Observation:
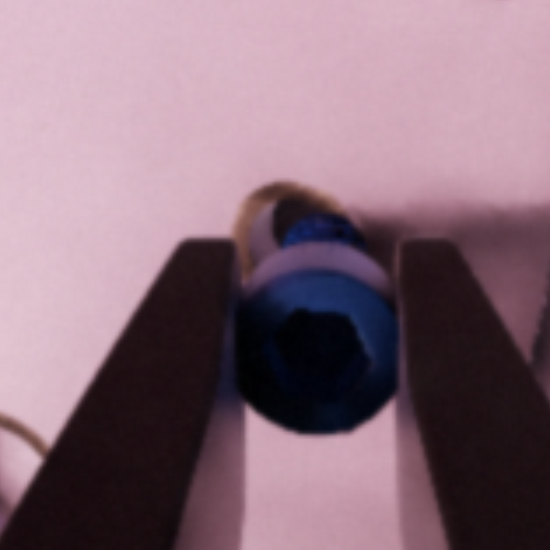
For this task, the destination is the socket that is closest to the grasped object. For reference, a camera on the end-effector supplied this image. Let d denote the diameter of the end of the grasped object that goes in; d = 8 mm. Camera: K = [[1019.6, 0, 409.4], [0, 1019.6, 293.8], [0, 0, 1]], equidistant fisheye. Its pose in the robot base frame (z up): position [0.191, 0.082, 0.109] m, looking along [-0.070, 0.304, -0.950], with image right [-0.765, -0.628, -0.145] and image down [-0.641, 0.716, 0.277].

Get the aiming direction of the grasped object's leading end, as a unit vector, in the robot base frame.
[0.17, 0.12, -0.98]
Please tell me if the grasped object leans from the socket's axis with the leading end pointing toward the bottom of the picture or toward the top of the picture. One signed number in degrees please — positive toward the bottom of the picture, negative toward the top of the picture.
-1
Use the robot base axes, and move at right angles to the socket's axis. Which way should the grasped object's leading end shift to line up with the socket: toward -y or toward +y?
+y
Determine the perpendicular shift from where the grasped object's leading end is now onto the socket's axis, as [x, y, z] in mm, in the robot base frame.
[2.8, 2.1, 0.0]
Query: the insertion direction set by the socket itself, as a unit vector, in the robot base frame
[0.00, 0.00, -1.00]
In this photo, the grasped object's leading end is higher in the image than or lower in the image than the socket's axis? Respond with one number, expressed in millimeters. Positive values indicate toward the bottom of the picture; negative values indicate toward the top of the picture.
0.2
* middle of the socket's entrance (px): (293, 245)
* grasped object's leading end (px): (324, 252)
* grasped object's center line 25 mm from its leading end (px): (317, 342)
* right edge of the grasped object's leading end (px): (367, 251)
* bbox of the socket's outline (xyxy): [247, 198, 340, 292]
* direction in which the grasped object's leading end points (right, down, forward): [-0.06, -0.30, 0.95]
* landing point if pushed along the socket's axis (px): (328, 248)
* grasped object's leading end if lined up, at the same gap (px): (289, 249)
